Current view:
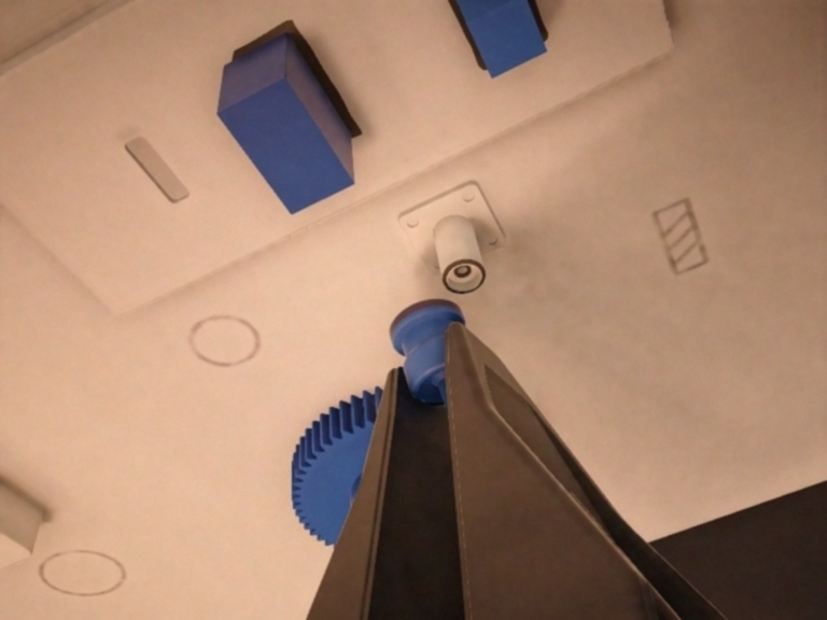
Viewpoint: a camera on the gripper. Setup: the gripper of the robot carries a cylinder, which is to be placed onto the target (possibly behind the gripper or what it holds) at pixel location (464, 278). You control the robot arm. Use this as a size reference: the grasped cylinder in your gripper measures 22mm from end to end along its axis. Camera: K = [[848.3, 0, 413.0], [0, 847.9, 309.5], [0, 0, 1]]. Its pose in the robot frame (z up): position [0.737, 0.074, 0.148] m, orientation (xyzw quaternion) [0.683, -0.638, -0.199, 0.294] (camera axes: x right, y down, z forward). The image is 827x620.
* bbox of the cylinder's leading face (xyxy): [388, 297, 461, 346]
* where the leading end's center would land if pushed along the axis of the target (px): (422, 307)
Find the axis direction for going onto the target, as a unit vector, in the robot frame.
[0.00, 0.00, -1.00]
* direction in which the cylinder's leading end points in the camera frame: [-0.27, -0.75, 0.60]
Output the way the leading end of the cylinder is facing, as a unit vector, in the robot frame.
[0.15, 0.19, -0.97]
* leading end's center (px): (425, 322)
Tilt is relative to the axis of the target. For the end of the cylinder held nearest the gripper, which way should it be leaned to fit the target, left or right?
left
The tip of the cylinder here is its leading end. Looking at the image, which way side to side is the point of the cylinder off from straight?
Left
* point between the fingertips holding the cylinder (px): (446, 363)
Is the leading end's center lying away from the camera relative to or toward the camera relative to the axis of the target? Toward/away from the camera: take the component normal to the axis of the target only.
away
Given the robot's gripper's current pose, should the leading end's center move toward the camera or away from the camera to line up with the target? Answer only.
toward
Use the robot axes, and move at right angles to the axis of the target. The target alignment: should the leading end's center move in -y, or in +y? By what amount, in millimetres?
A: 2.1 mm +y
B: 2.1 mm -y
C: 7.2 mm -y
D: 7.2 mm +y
C
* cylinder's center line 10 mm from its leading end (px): (440, 363)
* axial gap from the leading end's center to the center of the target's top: 4.3 mm
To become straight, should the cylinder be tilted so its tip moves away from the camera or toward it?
It should be tilted so its tip moves away from the camera.
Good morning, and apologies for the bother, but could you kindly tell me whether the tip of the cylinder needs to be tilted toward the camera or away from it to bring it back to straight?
Away
